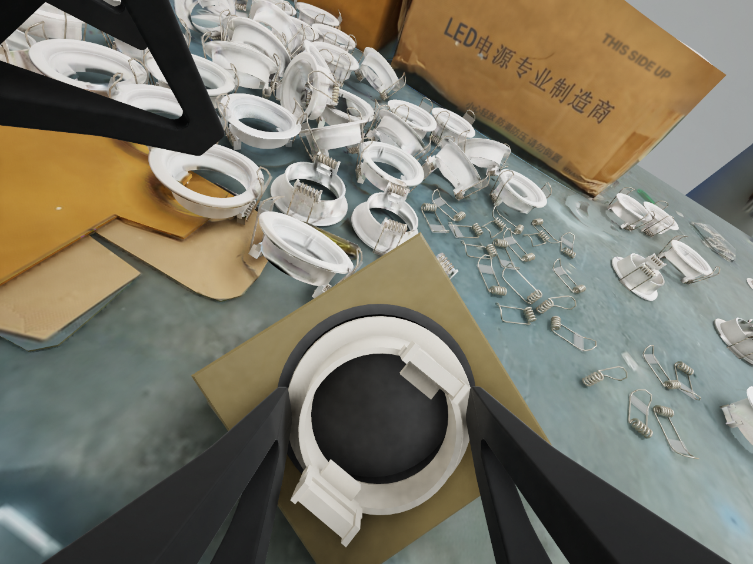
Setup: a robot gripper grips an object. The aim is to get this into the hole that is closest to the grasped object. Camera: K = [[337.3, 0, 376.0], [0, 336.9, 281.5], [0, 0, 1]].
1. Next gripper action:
Tilt the object's back end 3° right and 5° farther from the camera, pivoting on its leading end. Then guide it straight in.
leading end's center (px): x=379, y=409
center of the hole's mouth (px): x=378, y=404
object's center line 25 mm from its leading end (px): x=381, y=440
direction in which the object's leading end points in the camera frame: [-0.01, 0.06, 1.00]
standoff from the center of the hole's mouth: 4.8 mm
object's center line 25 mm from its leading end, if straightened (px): x=387, y=446
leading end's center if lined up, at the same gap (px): x=379, y=409
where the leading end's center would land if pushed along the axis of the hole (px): x=378, y=404
